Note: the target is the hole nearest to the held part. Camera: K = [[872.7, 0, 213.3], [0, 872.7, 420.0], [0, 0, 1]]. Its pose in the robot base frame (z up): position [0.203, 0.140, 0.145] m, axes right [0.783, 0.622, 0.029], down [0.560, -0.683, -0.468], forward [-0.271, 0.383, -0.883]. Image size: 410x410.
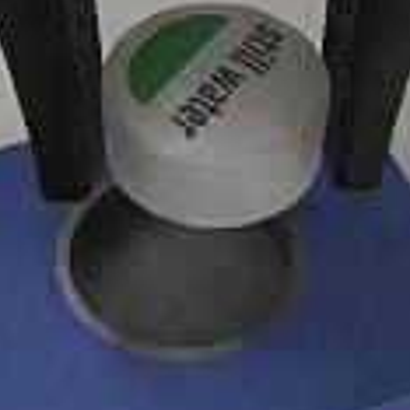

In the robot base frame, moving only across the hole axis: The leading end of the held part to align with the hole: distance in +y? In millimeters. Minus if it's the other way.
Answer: -5.5

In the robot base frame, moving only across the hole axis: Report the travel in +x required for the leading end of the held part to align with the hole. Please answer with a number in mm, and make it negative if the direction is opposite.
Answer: -1.5

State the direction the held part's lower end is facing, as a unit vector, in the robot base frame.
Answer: [0.00, 0.00, -1.00]

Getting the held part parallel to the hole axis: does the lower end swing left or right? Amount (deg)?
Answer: 0 degrees

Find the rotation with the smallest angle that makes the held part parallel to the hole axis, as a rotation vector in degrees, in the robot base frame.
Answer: [0, 0, 0]

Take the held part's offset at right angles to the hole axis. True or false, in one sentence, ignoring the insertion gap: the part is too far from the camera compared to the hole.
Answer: True, it is too far from the camera.

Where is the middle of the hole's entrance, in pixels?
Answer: [181, 253]

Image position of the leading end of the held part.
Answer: [213, 143]

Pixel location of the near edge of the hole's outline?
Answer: [179, 348]

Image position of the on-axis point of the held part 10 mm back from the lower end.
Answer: [215, 87]

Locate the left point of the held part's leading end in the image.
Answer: [104, 140]

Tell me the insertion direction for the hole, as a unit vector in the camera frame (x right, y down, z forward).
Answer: [-0.03, 0.47, 0.88]

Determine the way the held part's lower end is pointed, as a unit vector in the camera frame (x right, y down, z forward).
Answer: [-0.03, 0.47, 0.88]

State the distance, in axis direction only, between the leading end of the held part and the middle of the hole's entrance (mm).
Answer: 20.9

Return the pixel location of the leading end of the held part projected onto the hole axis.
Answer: [181, 160]

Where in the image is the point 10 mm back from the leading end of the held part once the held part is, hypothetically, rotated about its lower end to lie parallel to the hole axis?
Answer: [215, 87]

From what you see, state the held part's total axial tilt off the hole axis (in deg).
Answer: 0

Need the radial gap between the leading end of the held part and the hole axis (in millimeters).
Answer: 5.7
